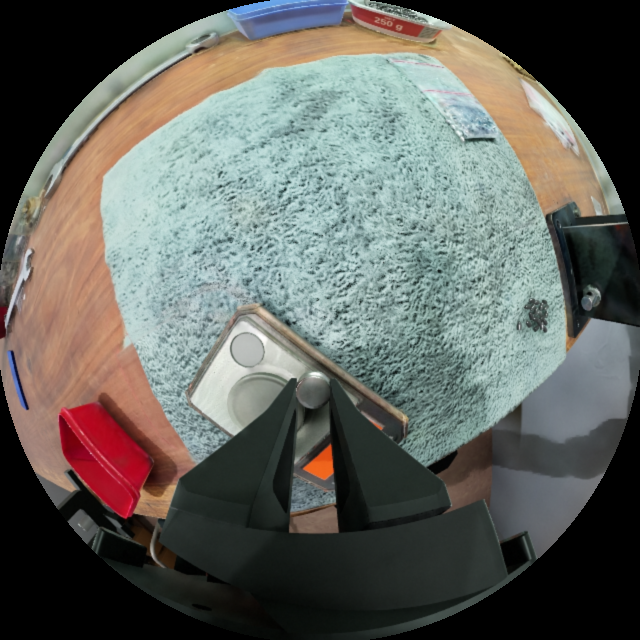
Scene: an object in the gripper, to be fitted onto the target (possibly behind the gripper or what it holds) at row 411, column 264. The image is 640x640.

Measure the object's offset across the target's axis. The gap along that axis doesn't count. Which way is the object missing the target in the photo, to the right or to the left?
It's missing it to the right.

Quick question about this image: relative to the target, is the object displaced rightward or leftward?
It's displaced rightward.

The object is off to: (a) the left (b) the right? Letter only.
b

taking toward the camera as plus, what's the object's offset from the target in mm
+25.5 mm
